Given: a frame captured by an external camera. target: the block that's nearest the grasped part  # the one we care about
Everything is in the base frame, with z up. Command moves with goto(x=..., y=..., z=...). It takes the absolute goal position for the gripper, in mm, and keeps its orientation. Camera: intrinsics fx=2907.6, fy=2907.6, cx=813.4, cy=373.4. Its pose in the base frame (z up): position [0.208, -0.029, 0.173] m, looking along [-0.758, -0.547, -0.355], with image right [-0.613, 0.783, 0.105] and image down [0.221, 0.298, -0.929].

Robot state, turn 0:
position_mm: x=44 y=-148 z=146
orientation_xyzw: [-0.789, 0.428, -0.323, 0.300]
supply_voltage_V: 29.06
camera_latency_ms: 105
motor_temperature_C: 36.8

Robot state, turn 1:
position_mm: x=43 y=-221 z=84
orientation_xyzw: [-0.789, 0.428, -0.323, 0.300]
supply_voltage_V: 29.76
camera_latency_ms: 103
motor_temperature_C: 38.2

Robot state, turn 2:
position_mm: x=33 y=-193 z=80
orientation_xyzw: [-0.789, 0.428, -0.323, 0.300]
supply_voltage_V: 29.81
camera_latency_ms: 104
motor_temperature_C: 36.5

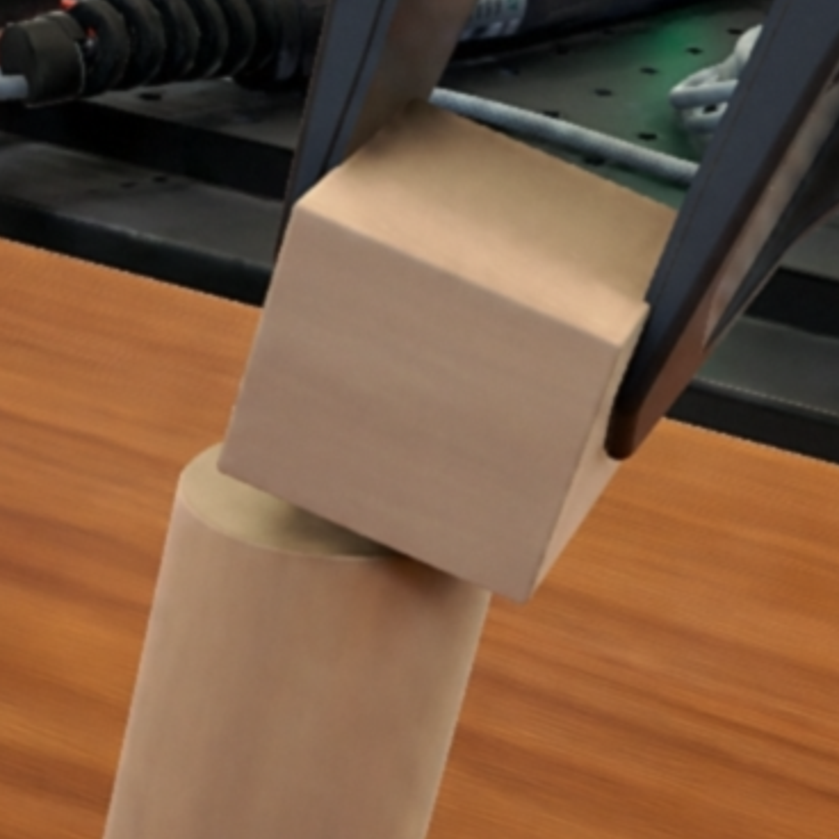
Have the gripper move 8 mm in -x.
goto(x=25, y=-193, z=80)
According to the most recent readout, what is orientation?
[-0.789, 0.428, -0.323, 0.300]
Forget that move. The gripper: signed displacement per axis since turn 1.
x=-10 y=28 z=-4
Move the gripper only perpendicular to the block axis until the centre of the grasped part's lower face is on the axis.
goto(x=32, y=-203, z=80)
